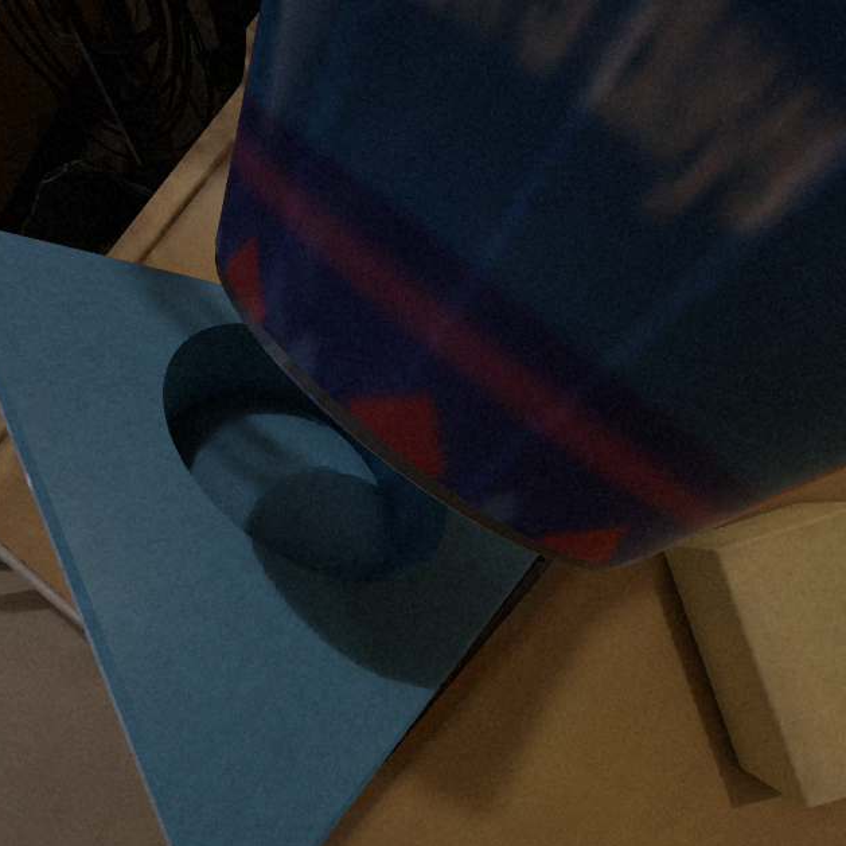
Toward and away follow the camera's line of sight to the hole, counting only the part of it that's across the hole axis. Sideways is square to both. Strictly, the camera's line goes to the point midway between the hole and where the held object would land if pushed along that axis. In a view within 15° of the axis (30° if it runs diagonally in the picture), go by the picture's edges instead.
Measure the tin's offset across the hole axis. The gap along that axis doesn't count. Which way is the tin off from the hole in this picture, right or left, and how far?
Right, 9.1 mm
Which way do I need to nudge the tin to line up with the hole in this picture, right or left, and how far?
Left, 9.1 mm
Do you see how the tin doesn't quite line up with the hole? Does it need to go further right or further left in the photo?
It needs to go further left.
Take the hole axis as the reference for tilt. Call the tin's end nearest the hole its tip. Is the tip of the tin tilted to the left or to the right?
The tip is tilted to the right.
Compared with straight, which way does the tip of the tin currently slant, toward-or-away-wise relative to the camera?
Toward the camera
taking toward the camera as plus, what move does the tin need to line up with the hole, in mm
-10.2 mm
